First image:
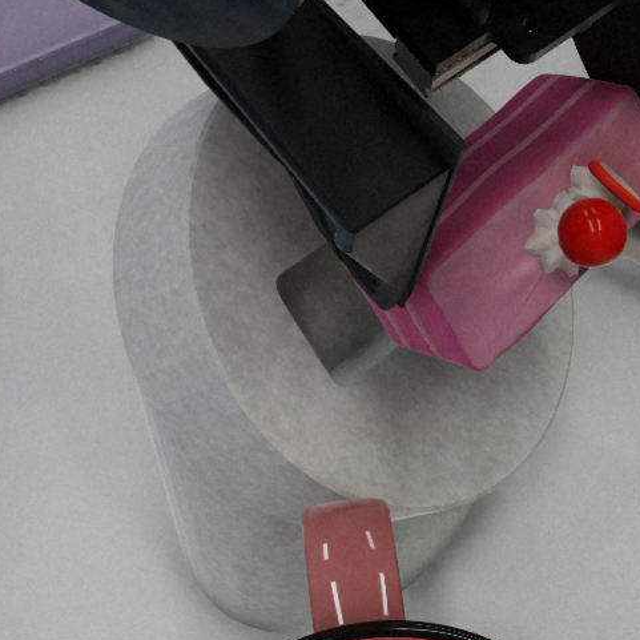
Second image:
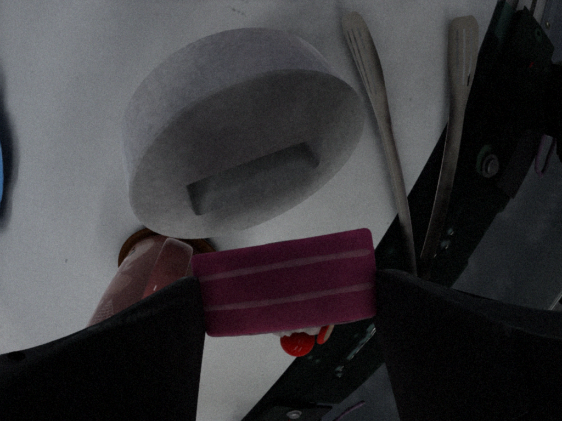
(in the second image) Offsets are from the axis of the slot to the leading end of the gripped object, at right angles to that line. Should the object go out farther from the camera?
Yes
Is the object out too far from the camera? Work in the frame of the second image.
No
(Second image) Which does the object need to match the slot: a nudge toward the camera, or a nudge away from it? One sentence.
It needs a nudge away from the camera.
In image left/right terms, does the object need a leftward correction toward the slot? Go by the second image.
No
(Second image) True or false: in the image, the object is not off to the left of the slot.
False
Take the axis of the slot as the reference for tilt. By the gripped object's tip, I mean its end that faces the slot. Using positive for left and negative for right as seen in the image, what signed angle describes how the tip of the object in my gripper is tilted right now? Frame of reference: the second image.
-18°
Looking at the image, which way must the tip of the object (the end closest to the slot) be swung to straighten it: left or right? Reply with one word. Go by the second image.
left
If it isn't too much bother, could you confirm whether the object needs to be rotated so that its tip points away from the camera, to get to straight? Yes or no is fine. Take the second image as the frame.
Yes
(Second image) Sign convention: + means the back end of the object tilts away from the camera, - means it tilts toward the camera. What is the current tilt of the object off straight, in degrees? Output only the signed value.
+13
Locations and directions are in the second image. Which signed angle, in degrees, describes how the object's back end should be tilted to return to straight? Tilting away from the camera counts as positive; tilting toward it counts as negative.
-13°
